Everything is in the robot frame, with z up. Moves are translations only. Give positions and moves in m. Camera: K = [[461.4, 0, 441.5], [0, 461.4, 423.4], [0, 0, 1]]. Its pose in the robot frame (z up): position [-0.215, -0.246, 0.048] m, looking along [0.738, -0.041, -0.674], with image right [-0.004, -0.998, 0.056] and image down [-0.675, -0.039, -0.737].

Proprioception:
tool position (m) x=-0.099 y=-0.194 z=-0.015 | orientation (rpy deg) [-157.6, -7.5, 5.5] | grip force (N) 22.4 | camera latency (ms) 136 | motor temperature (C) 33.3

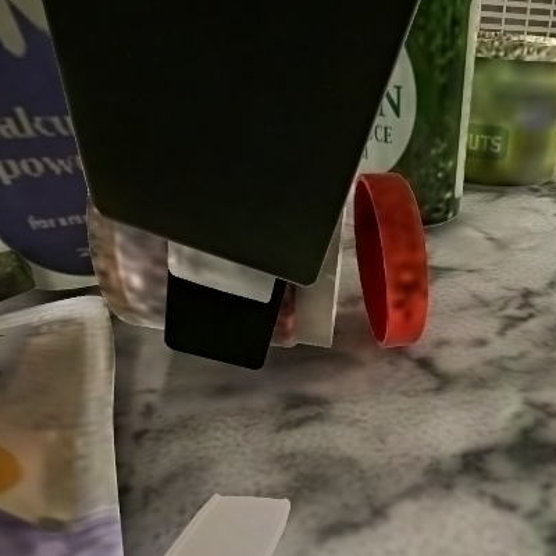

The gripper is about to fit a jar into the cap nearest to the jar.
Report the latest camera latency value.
136 ms
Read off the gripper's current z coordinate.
-0.015
